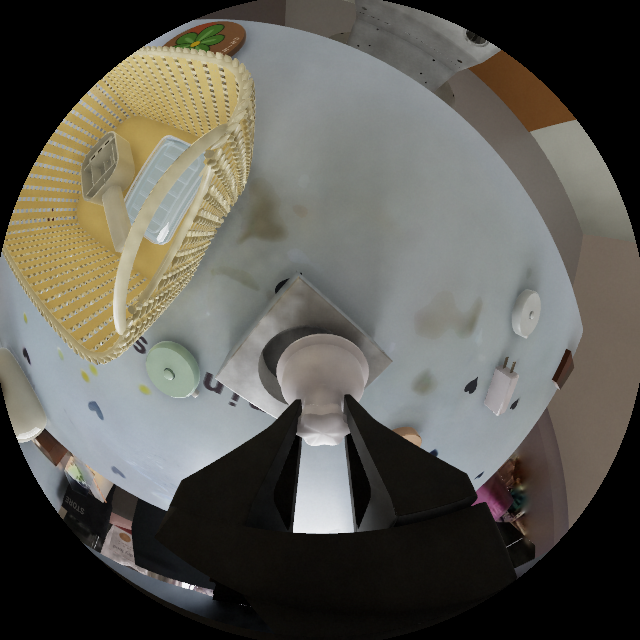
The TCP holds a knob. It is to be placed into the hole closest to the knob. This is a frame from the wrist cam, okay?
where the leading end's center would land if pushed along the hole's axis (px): x=321, y=368
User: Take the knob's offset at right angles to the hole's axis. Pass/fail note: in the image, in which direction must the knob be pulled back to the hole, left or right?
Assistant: Left
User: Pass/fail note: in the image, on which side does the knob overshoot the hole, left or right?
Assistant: Right
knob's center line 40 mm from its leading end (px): x=322, y=427
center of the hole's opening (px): x=305, y=370
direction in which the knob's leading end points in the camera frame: [0.01, -0.41, 0.91]
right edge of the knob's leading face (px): x=367, y=367
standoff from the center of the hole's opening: 5.8 mm
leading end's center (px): x=322, y=373
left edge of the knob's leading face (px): x=279, y=377
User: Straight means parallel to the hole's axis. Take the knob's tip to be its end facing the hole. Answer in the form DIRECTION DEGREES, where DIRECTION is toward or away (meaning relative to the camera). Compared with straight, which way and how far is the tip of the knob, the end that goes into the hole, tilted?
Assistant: toward 6
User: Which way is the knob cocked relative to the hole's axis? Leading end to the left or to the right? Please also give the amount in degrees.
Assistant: right, 9°
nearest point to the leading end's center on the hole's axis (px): x=306, y=375
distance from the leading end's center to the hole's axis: 9.5 mm
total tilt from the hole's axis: 11°
